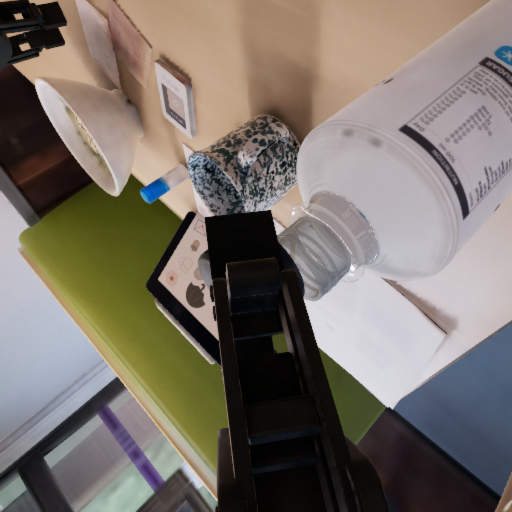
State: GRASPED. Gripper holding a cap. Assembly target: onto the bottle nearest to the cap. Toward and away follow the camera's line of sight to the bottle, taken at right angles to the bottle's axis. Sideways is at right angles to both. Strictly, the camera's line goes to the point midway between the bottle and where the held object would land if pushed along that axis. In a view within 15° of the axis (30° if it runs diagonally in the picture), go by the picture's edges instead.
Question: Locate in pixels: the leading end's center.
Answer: (269, 262)
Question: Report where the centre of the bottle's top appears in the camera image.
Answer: (292, 272)
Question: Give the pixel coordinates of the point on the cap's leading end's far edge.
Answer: (257, 274)
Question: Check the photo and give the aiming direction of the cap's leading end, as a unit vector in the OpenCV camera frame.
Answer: [0.72, -0.59, 0.37]
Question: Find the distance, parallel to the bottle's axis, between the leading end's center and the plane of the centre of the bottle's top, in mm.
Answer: 5.1 mm
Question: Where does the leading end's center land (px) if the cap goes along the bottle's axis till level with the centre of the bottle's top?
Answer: (280, 252)
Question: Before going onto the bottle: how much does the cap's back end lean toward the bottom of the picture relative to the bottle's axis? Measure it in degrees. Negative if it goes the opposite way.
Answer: 0
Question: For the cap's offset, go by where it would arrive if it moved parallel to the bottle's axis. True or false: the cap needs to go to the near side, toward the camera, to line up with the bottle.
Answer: False
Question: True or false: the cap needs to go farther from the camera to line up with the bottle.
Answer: True
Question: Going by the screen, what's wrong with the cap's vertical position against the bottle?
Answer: It's high
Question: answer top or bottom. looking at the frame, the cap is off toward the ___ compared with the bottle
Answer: top
